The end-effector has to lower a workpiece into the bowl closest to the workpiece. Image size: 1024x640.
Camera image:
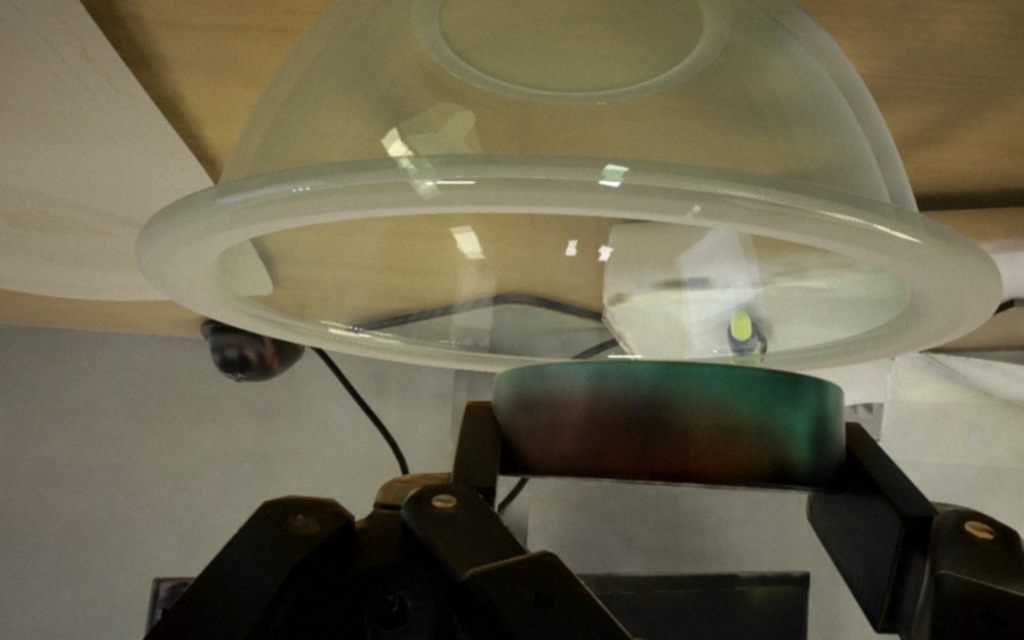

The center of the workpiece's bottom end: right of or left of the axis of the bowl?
Right

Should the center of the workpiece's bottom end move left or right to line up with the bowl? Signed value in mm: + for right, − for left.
-23

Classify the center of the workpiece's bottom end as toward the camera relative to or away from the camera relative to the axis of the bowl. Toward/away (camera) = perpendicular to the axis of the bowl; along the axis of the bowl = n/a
Toward

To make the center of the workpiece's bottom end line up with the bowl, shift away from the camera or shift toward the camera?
Away

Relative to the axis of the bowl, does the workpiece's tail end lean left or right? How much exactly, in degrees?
0°
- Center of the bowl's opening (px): (554, 327)
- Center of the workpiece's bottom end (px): (662, 385)
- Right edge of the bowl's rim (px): (917, 341)
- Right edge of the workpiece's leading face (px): (837, 393)
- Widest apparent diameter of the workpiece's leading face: 351 px
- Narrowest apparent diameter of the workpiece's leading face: 45 px
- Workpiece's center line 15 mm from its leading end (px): (660, 463)
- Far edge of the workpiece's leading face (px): (651, 403)
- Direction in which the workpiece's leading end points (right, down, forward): [0.06, -0.98, 0.20]
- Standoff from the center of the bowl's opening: 16 mm
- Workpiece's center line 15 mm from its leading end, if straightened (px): (660, 463)
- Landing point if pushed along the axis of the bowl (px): (664, 307)
